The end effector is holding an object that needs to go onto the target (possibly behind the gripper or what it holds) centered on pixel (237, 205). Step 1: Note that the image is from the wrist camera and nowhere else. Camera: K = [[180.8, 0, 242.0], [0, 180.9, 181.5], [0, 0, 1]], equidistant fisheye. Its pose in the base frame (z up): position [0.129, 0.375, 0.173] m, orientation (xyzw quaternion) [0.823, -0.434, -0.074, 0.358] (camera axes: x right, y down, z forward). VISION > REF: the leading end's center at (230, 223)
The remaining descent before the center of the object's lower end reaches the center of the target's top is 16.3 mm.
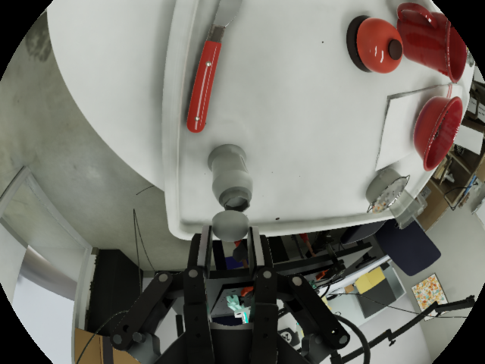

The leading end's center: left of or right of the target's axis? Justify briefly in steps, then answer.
Leading end at (230, 223), target at (237, 205)
Gap along the axis ≈ 16.3 mm
Pushed straight on, it lands at (227, 207)
Its miss has a component of 9.6 px left
Scale that way ≈ 1.17 px/mm
Offset = 9.6 / 1.17 = 8.2 mm
=> Left
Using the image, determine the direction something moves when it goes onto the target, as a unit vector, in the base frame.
[0.00, 0.00, -1.00]
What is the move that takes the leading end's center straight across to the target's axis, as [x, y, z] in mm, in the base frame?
[6.1, -5.6, 0.0]
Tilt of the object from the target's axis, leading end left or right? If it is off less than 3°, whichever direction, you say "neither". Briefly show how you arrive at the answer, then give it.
Leading end at (230, 223)
10 mm back along its center line: (230, 232)
If it were straight, that would be at (232, 233)
The difference has a component of 1.9 px left
At about 1.31 px/mm, that's 1.9 / 1.31 = 1.5 mm
Its back end leans asin(1.5 / 10) = 9° that way, so its leading end points right
=> Right
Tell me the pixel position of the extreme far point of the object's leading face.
(232, 234)
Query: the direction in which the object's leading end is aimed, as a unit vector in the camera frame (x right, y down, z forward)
[-0.04, -0.60, 0.80]
